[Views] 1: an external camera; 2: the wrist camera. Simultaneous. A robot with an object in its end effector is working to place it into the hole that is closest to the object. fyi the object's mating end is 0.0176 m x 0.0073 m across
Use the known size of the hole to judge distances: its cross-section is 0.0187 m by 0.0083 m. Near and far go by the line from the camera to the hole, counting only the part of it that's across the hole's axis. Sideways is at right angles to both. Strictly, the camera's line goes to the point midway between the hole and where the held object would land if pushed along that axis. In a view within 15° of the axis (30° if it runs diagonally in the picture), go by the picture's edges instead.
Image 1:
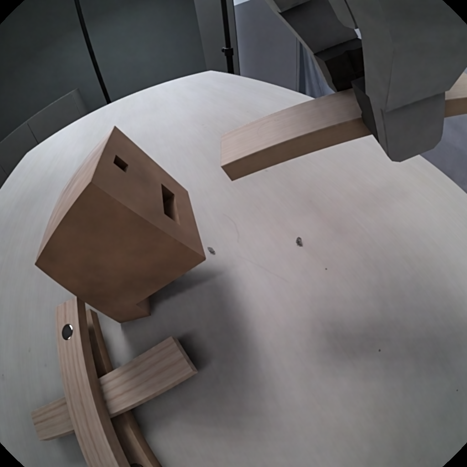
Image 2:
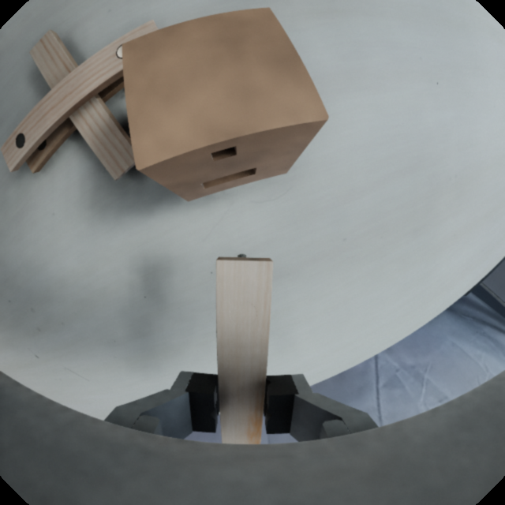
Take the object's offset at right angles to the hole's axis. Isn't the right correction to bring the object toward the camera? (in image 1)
No
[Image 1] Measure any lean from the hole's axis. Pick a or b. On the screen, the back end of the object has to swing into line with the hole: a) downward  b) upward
b
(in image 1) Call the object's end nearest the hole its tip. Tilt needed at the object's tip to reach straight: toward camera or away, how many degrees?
Toward, 15°
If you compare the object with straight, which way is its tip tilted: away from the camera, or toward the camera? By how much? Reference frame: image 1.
Away from the camera, 15 degrees
